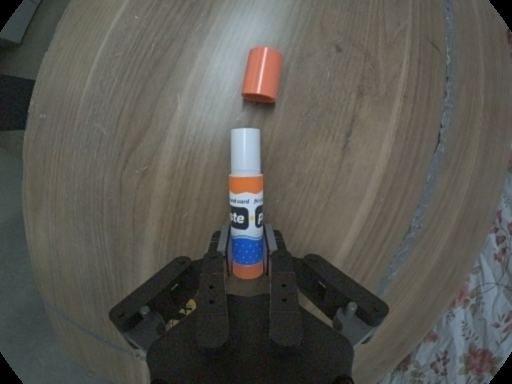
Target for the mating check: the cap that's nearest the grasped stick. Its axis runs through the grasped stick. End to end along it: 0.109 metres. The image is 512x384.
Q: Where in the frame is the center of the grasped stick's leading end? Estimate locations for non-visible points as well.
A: (245, 130)

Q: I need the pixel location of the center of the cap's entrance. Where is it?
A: (258, 98)

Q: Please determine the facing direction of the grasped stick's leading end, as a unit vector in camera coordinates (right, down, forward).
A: [-0.01, -0.99, -0.17]

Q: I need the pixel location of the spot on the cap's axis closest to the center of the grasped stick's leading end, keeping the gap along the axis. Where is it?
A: (252, 131)

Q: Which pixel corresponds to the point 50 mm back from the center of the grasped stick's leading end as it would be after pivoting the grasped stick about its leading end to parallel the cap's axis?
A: (235, 198)

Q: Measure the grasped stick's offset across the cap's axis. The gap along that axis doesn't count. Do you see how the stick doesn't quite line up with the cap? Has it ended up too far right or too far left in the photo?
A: It's ended up too far left.

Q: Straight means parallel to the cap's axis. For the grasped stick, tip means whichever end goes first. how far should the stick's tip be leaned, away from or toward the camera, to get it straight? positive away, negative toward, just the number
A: -4°

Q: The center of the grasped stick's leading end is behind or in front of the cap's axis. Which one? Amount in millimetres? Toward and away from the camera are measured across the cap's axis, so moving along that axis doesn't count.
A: Hard to tell from this view: probably between 6.0 mm in front and 8.0 mm behind. A closer look or another angle would help.
